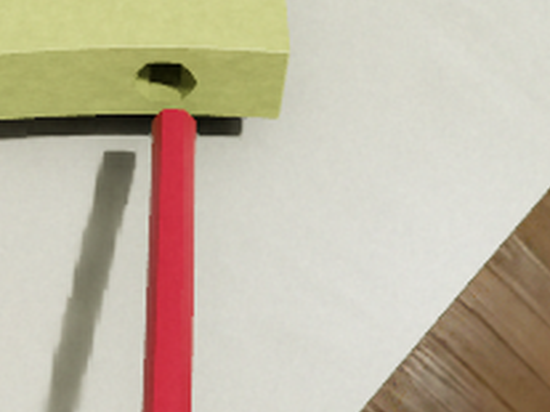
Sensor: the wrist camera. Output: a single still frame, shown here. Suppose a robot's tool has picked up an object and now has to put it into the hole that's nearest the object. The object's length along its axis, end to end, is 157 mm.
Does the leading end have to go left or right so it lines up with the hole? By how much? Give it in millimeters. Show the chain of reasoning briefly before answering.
Leading end at [173, 121], hole at [164, 82]
Gap along the axis ≈ 10.2 mm
Pushed straight in, it lands at [174, 87]
Its miss has a component of 10.2 px right
Scale that way ≈ 4.88 px/mm
Offset = 10.2 / 4.88 = 2.1 mm
Final answer: left, 2.1 mm

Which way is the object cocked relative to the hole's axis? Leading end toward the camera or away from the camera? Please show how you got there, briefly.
If it were straight, the object would be seen about 49° from end-on
It's seen about 48° from end-on
Its rear end leans 49 - 48 = 1° toward the camera, so its leading end points away from the camera
Final answer: away

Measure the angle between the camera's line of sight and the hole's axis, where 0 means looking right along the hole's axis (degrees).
46°
